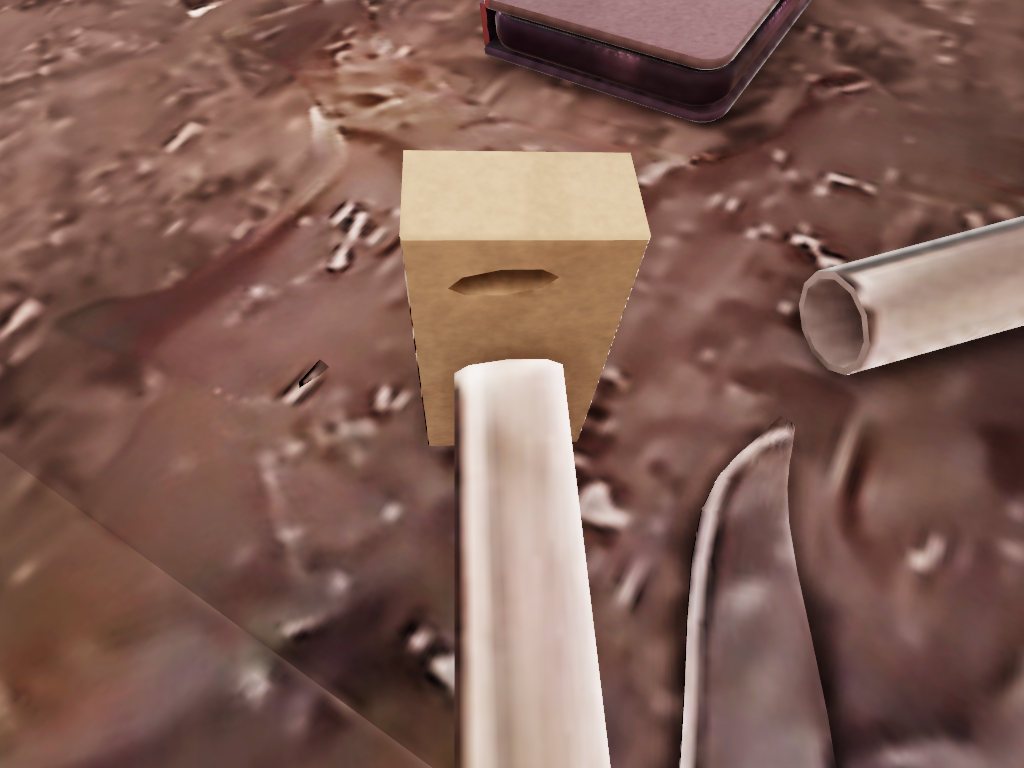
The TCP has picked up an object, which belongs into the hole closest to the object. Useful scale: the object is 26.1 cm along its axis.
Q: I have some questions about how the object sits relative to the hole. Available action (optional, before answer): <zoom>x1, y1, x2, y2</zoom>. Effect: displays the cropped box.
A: <zoom>220, 140, 770, 690</zoom>
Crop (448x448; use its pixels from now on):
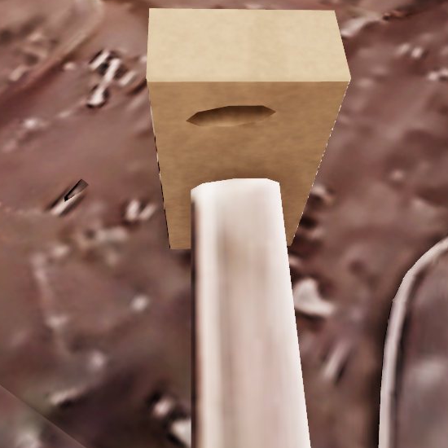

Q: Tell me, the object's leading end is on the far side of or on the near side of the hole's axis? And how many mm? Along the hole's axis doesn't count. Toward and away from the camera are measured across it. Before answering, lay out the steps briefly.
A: Leading end at [234, 186], hole at [230, 116]
Gap along the axis ≈ 11.5 mm
Pushed straight in, it lands at [230, 129]
Its miss has a component of 12.9 px to the far side
Scale that way ≈ 3.86 px/mm
Offset = 12.9 / 3.86 = 3.3 mm
So: 3.3 mm to the far side

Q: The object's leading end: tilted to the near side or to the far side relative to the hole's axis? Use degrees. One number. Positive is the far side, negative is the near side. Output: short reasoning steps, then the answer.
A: Leading end at [234, 186]
30 mm back along its center line: [246, 384]
If it were straight, that would be at [248, 386]
The difference has a component of 1.4 px to the near side
At about 1.43 px/mm, that's 1.4 / 1.43 = 1.0 mm
Its back end leans asin(1.0 / 30) = 2° that way, so its leading end points to the far side
So: 2

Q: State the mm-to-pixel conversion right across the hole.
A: 6.1

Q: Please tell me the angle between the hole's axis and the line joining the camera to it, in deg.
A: 50

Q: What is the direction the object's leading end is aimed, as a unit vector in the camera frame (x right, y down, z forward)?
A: [-0.05, -0.84, 0.54]

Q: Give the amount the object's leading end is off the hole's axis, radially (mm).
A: 3.4
